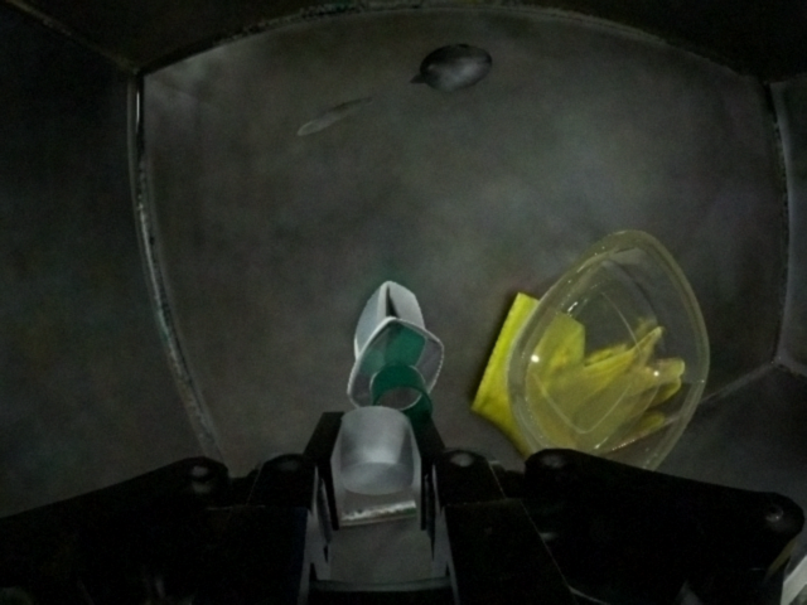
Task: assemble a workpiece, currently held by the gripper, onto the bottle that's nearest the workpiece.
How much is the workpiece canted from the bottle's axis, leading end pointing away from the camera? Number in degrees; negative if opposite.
-23

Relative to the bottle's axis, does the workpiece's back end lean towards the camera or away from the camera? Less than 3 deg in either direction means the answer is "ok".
away

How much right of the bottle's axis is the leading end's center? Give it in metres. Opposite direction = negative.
-0.0095

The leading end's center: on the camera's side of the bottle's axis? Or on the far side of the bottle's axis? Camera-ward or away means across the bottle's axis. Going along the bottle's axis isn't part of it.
far side

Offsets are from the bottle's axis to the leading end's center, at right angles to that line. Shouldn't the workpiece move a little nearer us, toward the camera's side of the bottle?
Yes
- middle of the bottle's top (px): (402, 411)
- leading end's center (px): (374, 427)
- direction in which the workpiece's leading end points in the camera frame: [-0.09, -0.58, 0.81]
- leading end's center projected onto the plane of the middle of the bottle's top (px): (373, 417)
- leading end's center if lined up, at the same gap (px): (404, 421)
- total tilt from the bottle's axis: 23 deg
